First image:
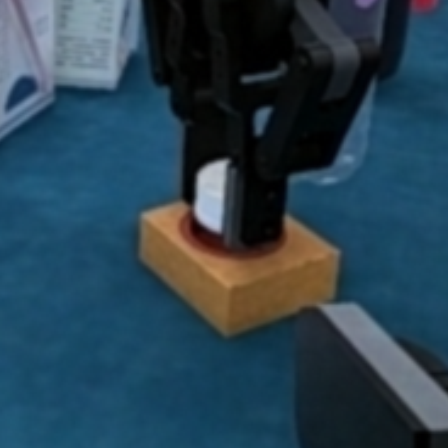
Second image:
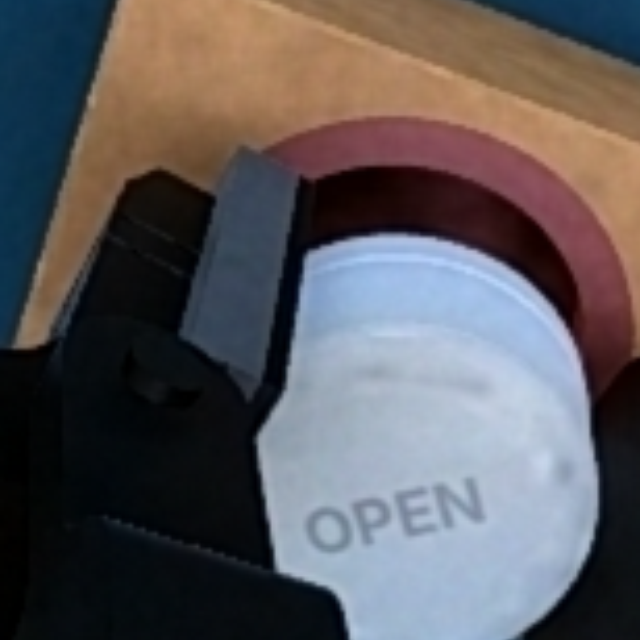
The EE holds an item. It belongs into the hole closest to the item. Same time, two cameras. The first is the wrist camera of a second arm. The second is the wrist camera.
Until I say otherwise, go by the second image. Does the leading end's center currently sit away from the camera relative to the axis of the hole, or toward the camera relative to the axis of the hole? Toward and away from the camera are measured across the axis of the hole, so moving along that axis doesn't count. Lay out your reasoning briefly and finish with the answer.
The second image: leading end at [394, 409], hole at [393, 345]
The first image: leading end at [236, 213], hole at [232, 229]
Let g be the gap along the axis, d the offset away from the second image's camera, and s the offset to the right in the second image
s ≈ 0.3 mm
In the second image it looks 5.5 mm out along the axis: 0.47 g + 0.88 d = 5.5
In the first image it looks 6.6 mm out along the axis: 0.85 g + 0.45 d + 0.28 s = 6.6
Solving: g = 6.1 mm, d = 3.0 mm
So: Away

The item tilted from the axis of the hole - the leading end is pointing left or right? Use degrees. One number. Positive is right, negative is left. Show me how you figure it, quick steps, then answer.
Leading end at [394, 409]
10 mm back along its center line: [393, 469]
If it were straight, that would be at [392, 470]
The difference has a component of 1.7 px right
At about 12.18 px/mm, that's 1.7 / 12.18 = 0.1 mm
Its back end leans asin(0.1 / 10) = 1° that way, so its leading end points left
So: -1
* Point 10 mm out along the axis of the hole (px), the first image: [233, 208]
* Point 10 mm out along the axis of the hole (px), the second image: [390, 401]
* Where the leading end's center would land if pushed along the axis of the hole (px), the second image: [395, 376]
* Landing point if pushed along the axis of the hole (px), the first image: [236, 226]
